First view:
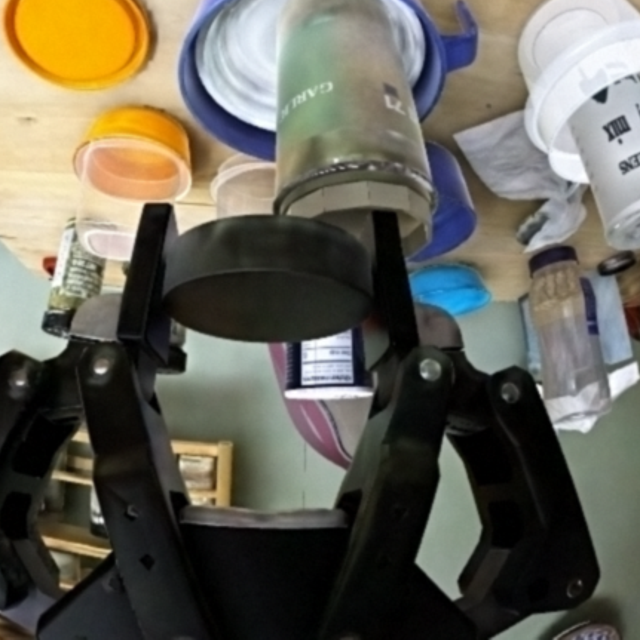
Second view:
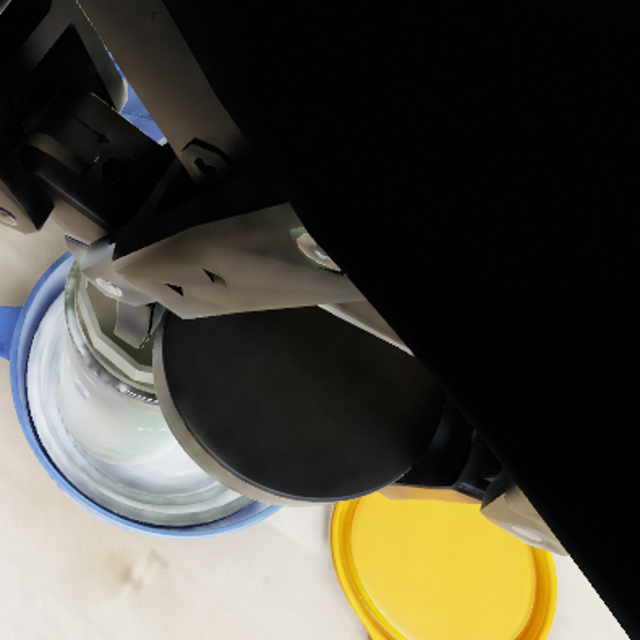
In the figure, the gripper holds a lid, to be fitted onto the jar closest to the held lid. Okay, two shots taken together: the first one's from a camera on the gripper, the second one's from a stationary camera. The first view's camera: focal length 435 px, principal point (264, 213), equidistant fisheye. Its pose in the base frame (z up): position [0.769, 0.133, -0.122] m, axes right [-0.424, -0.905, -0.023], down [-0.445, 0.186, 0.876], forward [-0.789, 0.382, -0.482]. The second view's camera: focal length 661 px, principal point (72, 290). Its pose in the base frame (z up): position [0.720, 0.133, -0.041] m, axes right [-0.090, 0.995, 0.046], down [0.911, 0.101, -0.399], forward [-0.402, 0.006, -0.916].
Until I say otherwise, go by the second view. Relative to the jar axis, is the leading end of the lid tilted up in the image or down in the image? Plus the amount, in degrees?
up, 3.4°
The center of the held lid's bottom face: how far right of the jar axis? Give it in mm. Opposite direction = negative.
16.2
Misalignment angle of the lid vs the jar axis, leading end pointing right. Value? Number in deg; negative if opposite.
2.0
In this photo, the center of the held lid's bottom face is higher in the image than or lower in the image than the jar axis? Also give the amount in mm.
lower, 23.0 mm
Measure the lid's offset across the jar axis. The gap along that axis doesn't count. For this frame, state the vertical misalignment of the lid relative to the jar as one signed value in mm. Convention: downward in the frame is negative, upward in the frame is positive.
-23.0 mm
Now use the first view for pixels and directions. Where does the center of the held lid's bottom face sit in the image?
(268, 268)
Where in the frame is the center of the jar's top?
(358, 243)
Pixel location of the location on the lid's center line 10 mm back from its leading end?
(267, 306)
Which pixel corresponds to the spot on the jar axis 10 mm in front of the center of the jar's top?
(360, 276)
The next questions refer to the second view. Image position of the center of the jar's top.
(178, 284)
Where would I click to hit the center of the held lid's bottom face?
(282, 369)
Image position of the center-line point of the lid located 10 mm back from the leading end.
(299, 356)
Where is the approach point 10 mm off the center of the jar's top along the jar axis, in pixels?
(187, 265)
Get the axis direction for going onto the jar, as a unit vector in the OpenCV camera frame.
[-0.05, 0.40, 0.92]
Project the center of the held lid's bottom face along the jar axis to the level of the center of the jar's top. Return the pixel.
(262, 387)
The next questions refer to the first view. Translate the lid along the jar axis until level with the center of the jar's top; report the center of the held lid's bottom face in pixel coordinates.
(269, 223)
